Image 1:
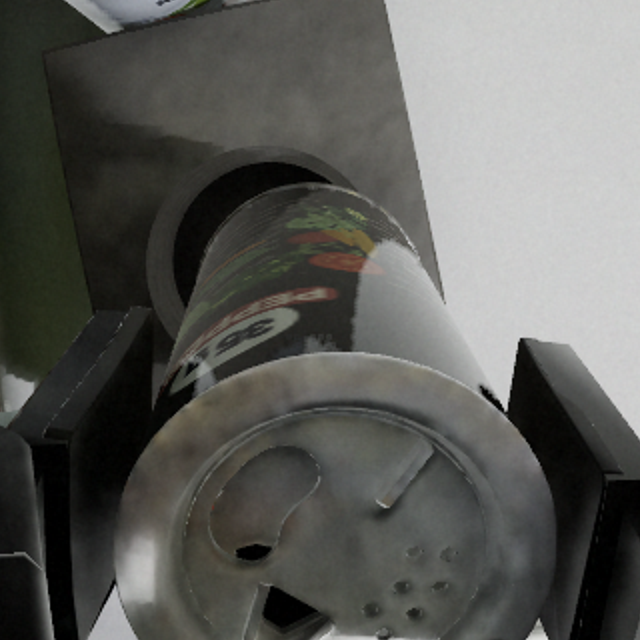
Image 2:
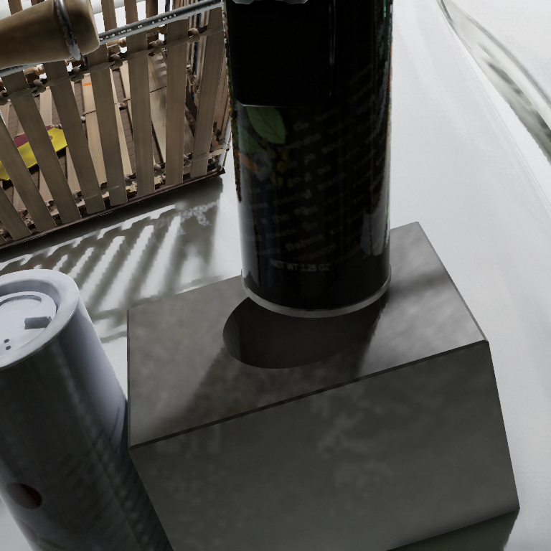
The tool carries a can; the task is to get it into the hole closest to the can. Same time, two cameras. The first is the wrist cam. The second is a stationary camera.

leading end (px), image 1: (310, 295)
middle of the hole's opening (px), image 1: (263, 263)
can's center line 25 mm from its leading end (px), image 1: (314, 338)
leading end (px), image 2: (316, 276)
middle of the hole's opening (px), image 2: (300, 316)
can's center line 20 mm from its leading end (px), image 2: (313, 211)
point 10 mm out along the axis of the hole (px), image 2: (291, 286)
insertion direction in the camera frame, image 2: [0.26, 0.82, 0.51]
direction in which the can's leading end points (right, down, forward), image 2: [0.05, 0.85, 0.52]
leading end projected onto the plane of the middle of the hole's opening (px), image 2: (321, 295)
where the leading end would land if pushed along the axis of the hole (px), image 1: (310, 293)
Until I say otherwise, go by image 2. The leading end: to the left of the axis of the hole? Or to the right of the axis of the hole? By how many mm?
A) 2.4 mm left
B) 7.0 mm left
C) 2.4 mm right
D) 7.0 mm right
D
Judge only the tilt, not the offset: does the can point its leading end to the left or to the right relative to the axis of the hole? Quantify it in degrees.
left, 12°
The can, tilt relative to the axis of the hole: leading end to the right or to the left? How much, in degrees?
left, 12°
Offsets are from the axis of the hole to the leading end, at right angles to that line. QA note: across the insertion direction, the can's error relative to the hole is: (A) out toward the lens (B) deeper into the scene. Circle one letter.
B
